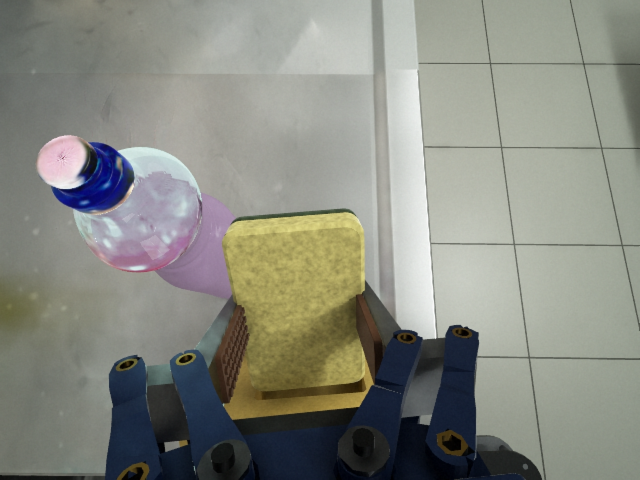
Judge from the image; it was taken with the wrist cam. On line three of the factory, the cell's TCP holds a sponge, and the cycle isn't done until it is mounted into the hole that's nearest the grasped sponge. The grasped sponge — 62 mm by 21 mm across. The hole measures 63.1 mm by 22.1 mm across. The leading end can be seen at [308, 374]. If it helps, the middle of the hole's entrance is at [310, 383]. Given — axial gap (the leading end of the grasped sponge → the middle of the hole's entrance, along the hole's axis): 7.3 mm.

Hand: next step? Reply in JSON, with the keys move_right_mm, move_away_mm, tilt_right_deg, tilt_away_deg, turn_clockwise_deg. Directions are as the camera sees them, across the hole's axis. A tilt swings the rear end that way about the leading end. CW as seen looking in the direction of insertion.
{"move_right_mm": 0.5, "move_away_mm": 2.2, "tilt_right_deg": 1, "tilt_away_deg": 12, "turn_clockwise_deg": 1}

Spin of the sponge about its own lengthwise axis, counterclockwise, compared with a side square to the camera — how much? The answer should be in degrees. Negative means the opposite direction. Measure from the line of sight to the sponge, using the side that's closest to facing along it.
-3.0

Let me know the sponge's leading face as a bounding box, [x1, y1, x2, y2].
[257, 356, 360, 394]

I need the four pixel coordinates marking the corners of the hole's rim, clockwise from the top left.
[260, 375], [360, 367], [367, 391], [253, 400]

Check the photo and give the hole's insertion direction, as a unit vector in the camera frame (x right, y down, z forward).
[0.07, 0.98, 0.21]

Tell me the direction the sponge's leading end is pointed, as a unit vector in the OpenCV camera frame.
[0.06, 0.91, 0.41]

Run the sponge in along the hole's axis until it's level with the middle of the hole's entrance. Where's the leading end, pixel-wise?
[309, 385]
